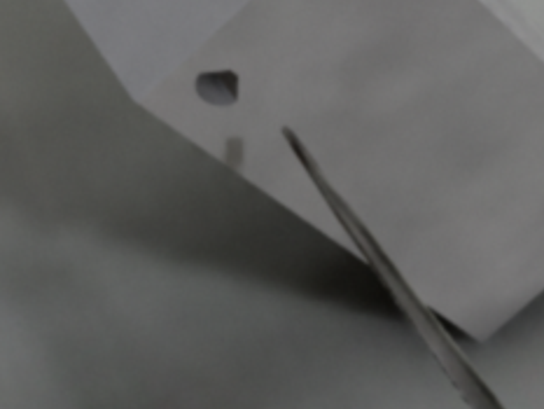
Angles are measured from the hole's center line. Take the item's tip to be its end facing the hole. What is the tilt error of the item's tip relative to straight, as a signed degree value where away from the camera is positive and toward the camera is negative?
-3.1°
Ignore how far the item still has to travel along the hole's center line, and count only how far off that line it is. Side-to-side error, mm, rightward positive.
3 mm
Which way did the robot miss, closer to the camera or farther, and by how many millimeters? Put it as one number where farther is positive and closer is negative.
+1 mm
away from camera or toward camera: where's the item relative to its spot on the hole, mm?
away from camera, 1 mm
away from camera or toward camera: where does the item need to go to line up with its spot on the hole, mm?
toward camera, 1 mm
